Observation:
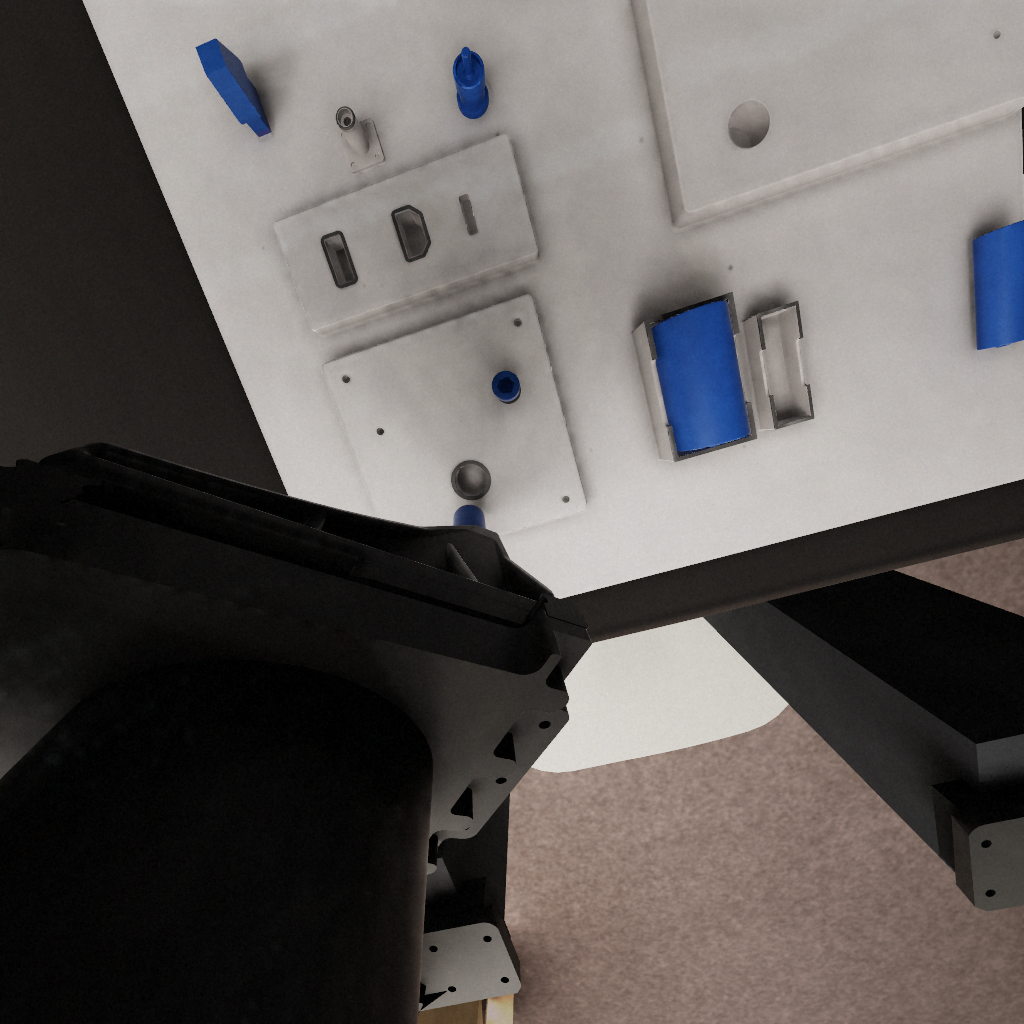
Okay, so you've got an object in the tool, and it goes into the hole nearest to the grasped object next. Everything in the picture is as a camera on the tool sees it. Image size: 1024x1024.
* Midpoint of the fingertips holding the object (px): (475, 547)
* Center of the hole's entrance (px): (471, 480)
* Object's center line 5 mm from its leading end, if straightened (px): (467, 520)

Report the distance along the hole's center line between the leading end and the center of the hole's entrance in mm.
Unclear from nearly end-on: probably 0 to 21 mm. A side view would settle it.
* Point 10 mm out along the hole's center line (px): (468, 482)
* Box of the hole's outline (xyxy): [454, 464, 487, 496]

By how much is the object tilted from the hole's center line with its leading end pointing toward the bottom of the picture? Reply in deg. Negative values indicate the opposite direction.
-15.0

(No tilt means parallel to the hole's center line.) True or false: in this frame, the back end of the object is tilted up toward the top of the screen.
False
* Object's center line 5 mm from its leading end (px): (469, 522)

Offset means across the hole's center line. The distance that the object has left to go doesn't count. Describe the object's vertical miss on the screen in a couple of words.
Too far down

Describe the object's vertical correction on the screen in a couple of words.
Move it up
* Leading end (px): (469, 518)

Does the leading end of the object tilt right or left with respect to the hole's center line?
Left
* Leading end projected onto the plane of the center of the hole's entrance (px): (472, 514)
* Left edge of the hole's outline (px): (454, 480)
